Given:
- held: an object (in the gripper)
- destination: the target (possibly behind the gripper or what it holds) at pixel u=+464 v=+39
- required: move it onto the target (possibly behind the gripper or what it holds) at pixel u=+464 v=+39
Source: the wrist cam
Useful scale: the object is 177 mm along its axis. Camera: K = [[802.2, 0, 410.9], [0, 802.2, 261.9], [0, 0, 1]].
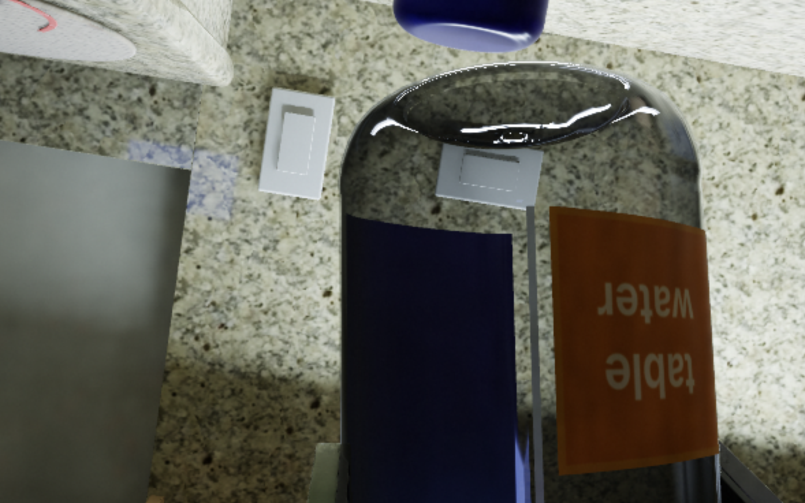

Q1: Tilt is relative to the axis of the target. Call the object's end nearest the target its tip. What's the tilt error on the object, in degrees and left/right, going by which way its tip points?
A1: 10.1° left
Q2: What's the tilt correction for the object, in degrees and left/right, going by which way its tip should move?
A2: 10.1° right
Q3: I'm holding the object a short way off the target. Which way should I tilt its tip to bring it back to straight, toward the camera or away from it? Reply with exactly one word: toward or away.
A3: toward
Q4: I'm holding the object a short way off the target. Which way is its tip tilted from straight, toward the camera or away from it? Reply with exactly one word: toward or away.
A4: away
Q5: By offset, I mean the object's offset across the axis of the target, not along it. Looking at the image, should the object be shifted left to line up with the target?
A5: Yes
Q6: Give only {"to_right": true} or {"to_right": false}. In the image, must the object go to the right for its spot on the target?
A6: {"to_right": false}
